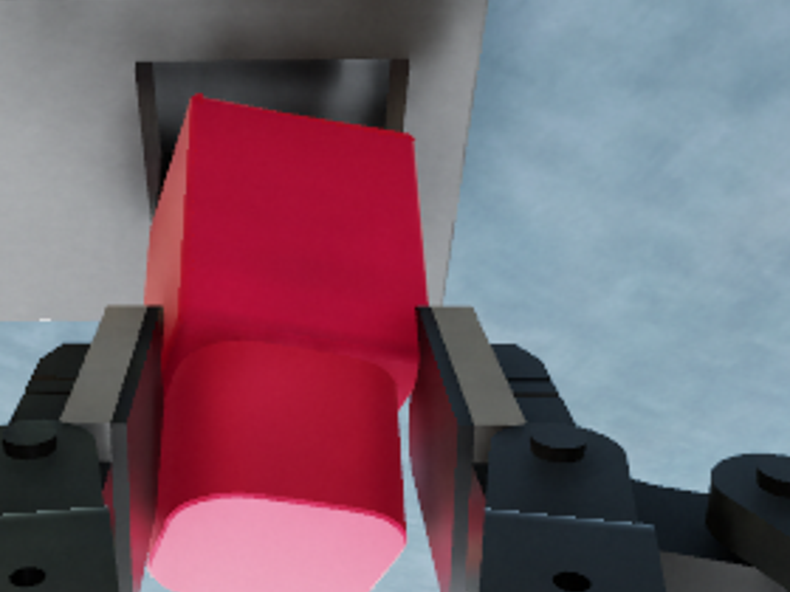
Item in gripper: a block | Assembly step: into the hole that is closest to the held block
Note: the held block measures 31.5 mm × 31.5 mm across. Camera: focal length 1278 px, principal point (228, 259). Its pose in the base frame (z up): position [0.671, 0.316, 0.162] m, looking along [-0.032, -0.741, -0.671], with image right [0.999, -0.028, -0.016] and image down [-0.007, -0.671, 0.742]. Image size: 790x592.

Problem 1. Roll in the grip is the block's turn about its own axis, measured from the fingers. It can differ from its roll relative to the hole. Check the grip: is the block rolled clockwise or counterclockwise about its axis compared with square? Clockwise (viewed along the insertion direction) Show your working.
Across its leading end, its midline runs from (169, 167) to (378, 206)
Square in the fingers, that would run from (166, 187) to (384, 187)
So it's rolled about 15° clockwise
Answer: Clockwise

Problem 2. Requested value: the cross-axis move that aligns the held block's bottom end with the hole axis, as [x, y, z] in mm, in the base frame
[-0.5, 1.5, 0.0]

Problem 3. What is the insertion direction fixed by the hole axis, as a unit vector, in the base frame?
[0.00, 0.00, -1.00]

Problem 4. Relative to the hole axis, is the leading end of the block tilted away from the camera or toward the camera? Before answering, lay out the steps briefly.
If it were straight, the block would be seen about 45° from end-on
It's seen about 48° from end-on
Its rear end leans 48 - 45 = 3° away from the camera, so its leading end points toward the camera
Answer: Toward

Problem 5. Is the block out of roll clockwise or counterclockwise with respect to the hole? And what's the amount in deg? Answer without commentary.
Clockwise, 15°

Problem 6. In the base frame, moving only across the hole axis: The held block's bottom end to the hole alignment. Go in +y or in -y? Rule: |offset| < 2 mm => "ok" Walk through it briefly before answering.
Move right ≈ -0.5 mm, along [1.00, 0.01, 0.00]
Move away from the camera ≈ -1.5 mm, along [0.01, -1.00, 0.00]
y: -0.5 × 0.01 + -1.5 × -1.0 = 1.5 mm
Answer: ok

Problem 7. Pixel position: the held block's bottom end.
(275, 187)

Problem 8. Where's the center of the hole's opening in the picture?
(272, 160)

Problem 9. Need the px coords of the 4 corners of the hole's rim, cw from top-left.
(133, 61), (410, 58), (392, 246), (153, 248)

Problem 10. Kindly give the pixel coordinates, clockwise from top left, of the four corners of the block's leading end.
(192, 90), (416, 133), (345, 269), (148, 235)

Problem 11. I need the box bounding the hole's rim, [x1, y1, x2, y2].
[133, 58, 410, 248]

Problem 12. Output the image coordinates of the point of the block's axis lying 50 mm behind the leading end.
(274, 497)

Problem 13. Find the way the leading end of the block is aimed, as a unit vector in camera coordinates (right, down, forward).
[0.02, -0.78, 0.62]

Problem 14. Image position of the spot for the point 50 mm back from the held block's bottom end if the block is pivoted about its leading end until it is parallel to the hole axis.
(278, 484)

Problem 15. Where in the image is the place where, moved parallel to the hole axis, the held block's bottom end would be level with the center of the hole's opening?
(275, 168)

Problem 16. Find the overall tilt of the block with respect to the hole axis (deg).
4°
